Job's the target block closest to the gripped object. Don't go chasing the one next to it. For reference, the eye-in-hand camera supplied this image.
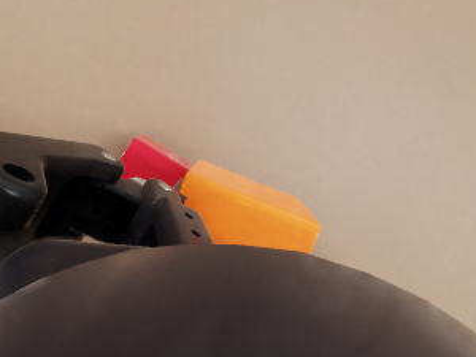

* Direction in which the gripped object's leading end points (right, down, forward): [0.05, 0.01, 1.00]
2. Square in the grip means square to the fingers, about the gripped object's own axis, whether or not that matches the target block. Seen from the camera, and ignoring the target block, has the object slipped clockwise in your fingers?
No
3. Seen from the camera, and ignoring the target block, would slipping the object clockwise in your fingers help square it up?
Yes
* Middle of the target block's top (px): (150, 206)
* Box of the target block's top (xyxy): [77, 136, 220, 276]
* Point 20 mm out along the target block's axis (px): (147, 216)
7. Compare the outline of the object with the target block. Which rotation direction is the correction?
Clockwise
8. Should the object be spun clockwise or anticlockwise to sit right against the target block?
clockwise
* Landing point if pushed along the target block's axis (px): (227, 223)
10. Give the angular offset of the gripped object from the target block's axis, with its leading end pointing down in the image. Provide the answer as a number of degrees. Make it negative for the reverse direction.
0
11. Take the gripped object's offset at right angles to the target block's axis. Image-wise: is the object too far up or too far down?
Too far down
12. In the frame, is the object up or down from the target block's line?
It's down from the line in the frame.
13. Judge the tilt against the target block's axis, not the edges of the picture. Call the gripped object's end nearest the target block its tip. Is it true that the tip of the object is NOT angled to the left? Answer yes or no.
yes
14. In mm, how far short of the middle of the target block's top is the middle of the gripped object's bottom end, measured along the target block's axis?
Unclear from nearly end-on: about 0 to 18 mm. A look from the side would help.
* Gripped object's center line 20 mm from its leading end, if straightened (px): (236, 241)
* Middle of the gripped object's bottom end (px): (229, 228)
